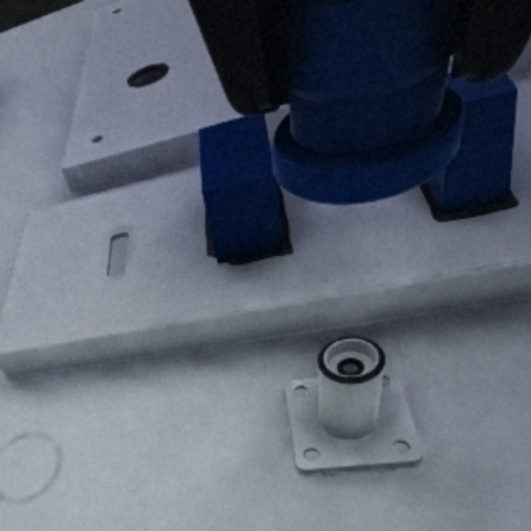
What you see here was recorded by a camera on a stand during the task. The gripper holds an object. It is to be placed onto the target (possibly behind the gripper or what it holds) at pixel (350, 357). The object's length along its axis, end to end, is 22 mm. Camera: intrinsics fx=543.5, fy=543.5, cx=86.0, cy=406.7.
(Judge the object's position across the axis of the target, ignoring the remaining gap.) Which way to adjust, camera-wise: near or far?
Far.

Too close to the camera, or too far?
Too close.

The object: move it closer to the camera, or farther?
Farther
